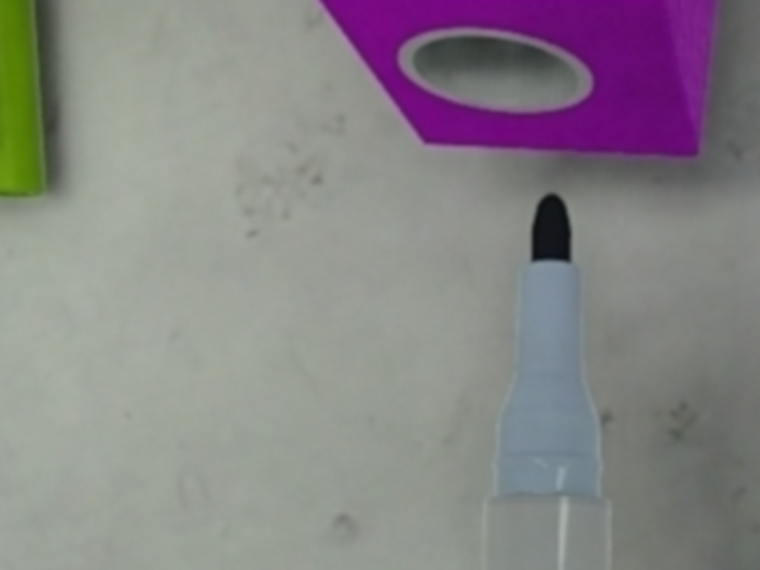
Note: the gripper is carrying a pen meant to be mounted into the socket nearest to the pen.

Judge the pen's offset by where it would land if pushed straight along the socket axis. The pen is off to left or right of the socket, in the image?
Right

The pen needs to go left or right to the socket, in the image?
Left

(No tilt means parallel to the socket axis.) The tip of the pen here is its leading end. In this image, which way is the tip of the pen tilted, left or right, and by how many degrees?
Left, 6 degrees

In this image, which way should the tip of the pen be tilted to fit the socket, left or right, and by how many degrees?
Right, 6 degrees

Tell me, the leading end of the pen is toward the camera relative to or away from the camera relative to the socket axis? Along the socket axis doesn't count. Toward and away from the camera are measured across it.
Away

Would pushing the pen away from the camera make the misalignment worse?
Yes
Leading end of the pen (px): (551, 194)
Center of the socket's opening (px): (495, 72)
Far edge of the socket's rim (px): (494, 104)
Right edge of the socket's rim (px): (578, 84)
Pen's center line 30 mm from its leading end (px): (547, 490)
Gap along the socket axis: 8 mm
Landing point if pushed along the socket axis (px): (561, 112)
